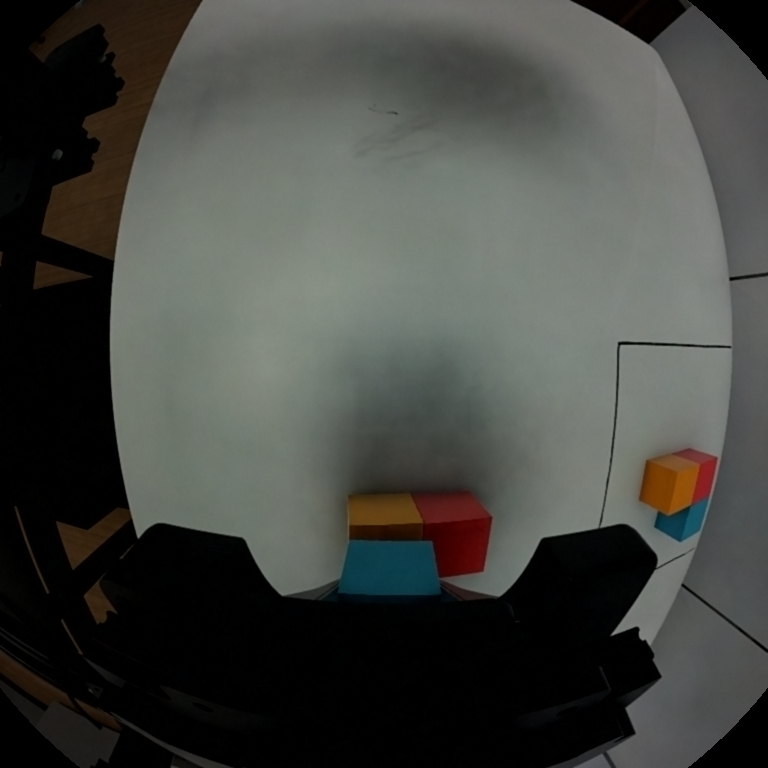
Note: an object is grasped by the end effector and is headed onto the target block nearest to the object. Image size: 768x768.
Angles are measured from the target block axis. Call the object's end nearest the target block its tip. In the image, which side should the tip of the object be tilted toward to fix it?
Left
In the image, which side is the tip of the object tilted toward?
Right
